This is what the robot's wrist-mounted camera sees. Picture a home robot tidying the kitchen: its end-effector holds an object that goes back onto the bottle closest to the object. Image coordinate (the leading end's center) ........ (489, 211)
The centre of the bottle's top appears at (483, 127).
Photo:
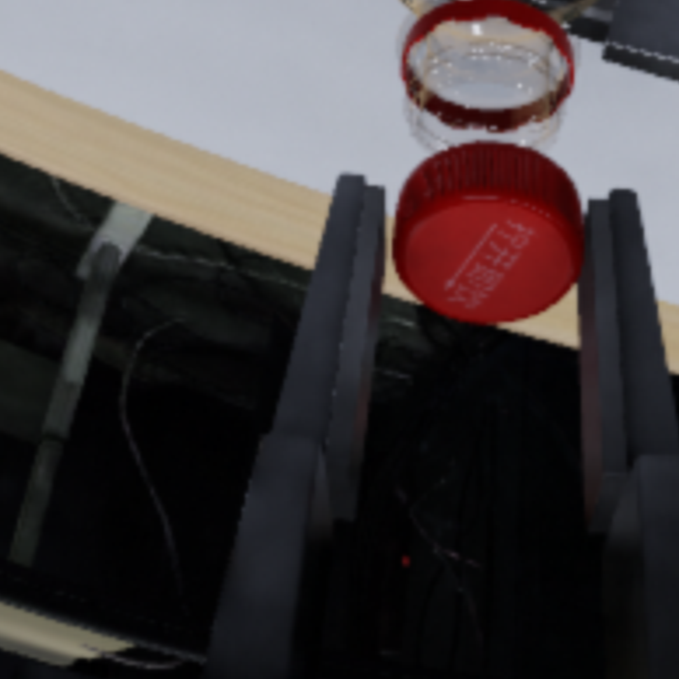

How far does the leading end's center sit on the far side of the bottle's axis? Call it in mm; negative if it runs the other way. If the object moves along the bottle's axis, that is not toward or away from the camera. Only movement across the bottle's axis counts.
5.7
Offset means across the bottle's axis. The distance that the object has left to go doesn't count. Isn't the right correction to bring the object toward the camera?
Yes
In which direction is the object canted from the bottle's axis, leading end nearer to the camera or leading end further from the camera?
Further
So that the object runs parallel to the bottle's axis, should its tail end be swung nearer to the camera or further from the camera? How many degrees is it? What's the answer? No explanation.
Further, 15 deg
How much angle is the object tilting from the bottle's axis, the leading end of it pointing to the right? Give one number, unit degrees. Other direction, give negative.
-1
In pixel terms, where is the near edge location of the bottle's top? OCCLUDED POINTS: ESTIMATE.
(486, 76)
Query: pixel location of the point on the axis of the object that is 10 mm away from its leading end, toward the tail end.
(488, 253)
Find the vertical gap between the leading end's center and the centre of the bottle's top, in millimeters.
13.1 mm
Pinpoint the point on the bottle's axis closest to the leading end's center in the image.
(479, 191)
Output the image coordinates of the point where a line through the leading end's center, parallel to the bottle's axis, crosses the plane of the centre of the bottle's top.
(492, 148)
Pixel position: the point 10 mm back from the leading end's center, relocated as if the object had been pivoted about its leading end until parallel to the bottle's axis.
(486, 264)
